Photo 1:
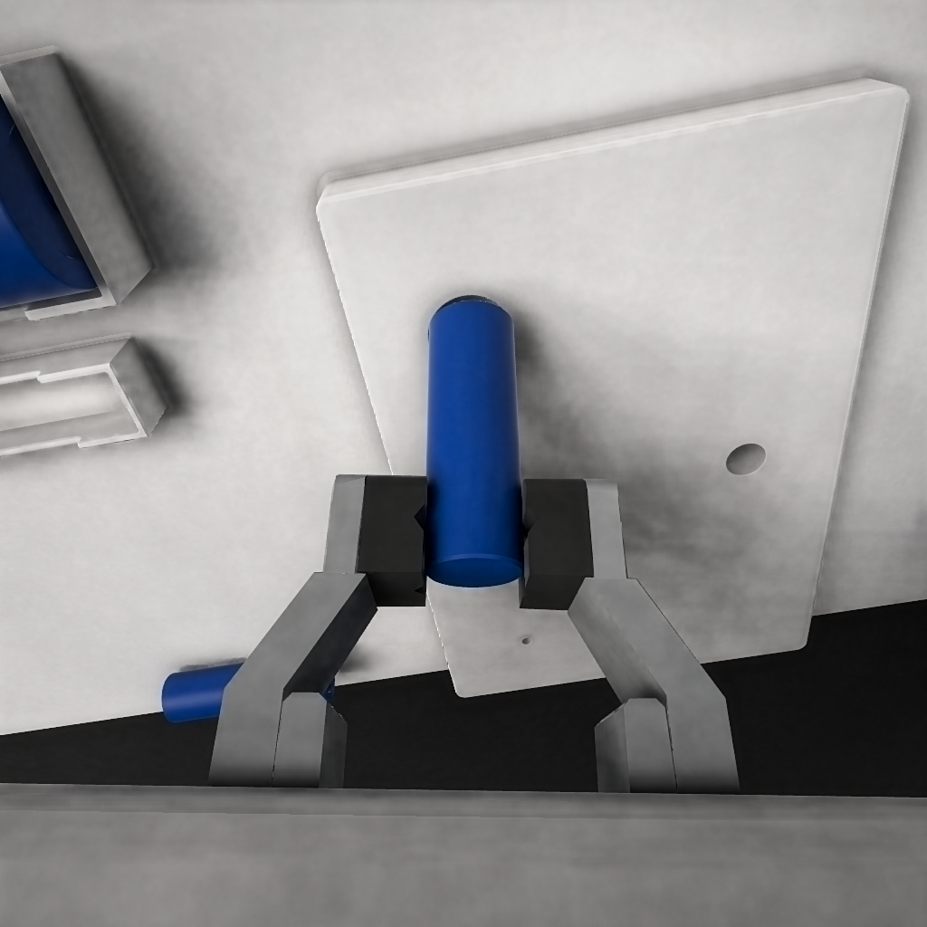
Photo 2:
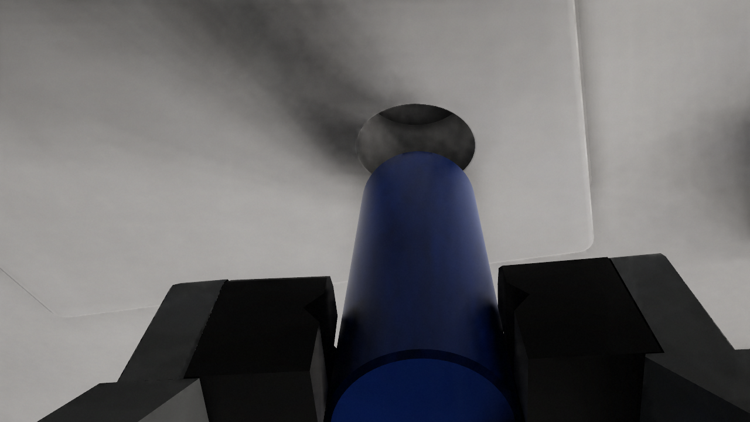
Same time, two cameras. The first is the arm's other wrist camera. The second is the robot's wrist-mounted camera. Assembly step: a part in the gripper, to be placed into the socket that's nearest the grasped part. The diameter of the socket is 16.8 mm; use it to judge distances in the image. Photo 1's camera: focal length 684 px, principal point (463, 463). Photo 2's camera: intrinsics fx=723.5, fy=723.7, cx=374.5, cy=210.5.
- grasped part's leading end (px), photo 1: (471, 326)
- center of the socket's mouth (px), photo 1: (470, 335)
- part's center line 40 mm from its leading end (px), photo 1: (473, 520)
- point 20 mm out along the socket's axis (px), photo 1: (476, 383)
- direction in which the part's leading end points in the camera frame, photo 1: [-0.01, -0.89, 0.45]
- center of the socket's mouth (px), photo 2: (415, 148)
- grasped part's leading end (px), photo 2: (418, 203)
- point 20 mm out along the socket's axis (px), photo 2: (414, 262)
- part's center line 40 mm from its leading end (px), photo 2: (421, 370)
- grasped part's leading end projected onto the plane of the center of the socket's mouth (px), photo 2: (418, 171)
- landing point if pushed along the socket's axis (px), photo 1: (469, 313)
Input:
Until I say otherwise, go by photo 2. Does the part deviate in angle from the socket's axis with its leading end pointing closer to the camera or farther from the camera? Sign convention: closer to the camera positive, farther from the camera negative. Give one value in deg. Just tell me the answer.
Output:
-27
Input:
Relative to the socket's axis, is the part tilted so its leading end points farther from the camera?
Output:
yes
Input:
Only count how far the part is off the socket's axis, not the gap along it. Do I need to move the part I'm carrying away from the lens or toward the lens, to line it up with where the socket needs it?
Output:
I need to move it toward the lens.
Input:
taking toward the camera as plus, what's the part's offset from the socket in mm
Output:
-4.8 mm
